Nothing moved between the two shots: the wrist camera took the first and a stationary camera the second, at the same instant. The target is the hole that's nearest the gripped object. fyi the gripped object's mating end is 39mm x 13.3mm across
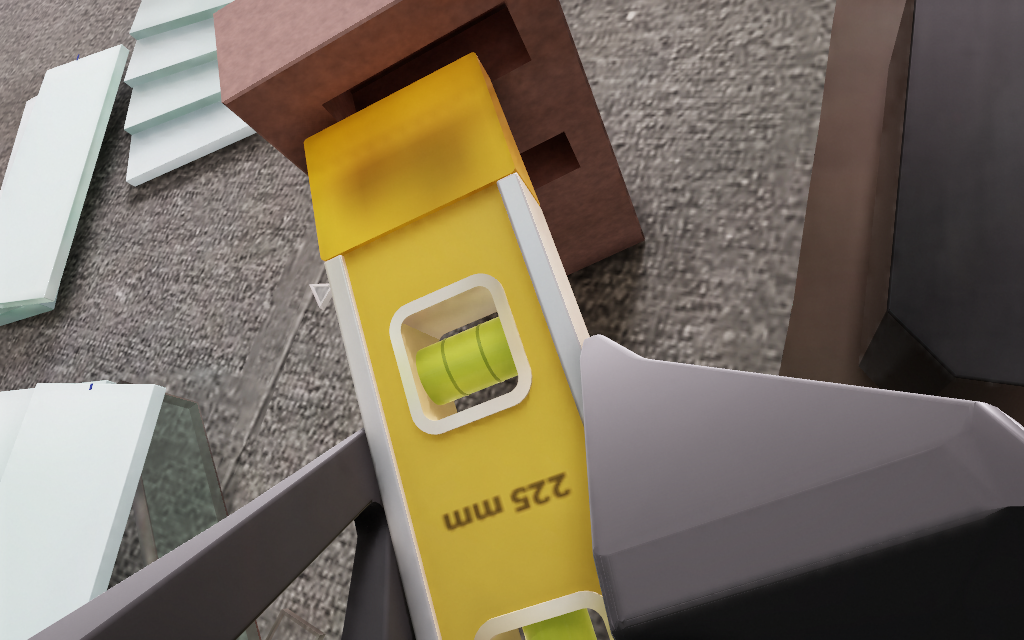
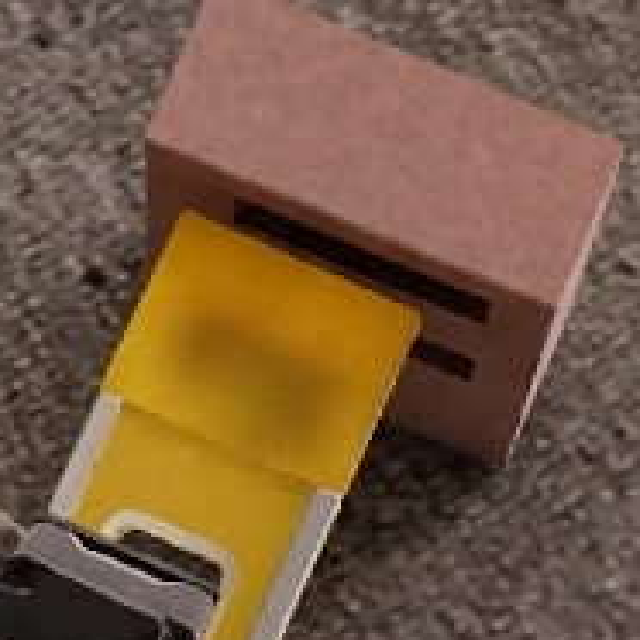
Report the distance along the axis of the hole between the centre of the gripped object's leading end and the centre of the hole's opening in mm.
4.2 mm
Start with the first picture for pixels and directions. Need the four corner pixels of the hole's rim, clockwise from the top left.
[321, 104], [504, 1], [531, 60], [365, 150]
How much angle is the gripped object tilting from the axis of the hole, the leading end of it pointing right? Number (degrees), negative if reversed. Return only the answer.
-1
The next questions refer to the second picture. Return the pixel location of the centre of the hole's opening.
[361, 261]
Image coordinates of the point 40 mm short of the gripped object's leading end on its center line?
[194, 507]
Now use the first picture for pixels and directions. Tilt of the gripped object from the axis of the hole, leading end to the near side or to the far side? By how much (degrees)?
Near side, 9°
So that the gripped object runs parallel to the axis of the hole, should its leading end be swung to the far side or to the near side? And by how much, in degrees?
Far side, 9°
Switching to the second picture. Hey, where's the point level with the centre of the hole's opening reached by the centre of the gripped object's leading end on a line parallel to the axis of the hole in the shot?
[314, 238]
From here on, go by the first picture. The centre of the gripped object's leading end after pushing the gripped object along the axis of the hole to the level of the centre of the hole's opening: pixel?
[391, 92]
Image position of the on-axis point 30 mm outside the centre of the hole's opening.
[464, 192]
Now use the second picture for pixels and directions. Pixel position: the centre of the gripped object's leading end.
[303, 263]
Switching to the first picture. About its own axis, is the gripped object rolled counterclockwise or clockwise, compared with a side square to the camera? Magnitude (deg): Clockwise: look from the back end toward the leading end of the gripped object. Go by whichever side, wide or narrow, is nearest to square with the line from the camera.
Counterclockwise, 17°
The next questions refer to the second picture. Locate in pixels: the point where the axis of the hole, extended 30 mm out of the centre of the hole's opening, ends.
[283, 441]
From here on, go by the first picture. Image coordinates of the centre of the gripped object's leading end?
[395, 107]
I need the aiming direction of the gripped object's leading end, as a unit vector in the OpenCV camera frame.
[-0.31, -0.90, 0.31]
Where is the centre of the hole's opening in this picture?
[428, 82]
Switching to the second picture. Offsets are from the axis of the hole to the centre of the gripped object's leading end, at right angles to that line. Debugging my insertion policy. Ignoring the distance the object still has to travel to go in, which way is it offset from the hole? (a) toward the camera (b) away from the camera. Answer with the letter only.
a
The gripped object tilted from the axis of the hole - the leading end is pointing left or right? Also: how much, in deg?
Right, 1°
